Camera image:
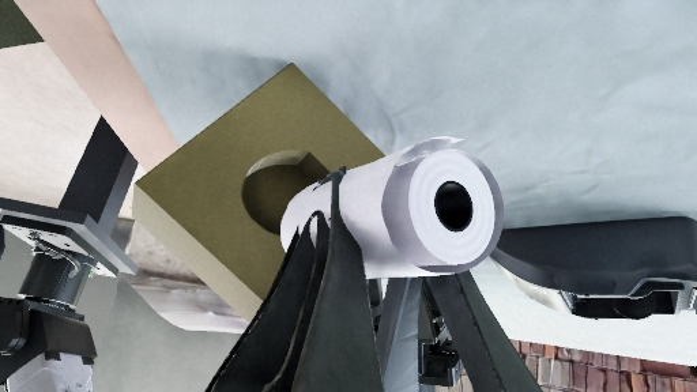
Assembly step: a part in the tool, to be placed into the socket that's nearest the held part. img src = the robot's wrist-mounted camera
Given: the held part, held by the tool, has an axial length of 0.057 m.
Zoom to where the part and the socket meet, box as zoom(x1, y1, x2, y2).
zoom(160, 62, 490, 392)
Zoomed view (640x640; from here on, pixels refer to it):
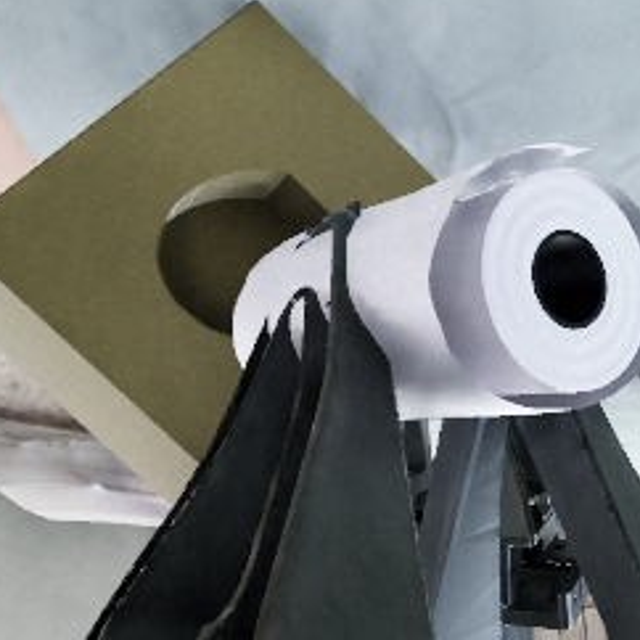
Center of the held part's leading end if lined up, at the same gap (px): [296, 219]
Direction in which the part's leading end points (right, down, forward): [-0.50, 0.17, 0.85]
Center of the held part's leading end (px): [334, 325]
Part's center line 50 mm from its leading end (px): [522, 285]

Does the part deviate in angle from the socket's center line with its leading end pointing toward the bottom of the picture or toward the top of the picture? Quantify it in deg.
Up, 9 degrees

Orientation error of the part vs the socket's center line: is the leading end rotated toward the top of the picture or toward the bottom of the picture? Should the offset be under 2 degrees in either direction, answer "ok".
Up
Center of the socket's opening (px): [259, 255]

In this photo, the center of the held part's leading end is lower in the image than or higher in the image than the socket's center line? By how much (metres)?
Lower, 0.0188 m

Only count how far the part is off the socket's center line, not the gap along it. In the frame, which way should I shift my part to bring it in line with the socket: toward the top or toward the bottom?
top
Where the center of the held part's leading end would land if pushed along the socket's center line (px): [293, 351]

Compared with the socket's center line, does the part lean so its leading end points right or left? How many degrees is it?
Left, 4 degrees

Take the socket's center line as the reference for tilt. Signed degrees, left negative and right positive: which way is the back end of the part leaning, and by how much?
+4°
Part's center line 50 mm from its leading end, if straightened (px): [496, 222]
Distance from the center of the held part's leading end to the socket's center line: 0.0203 m
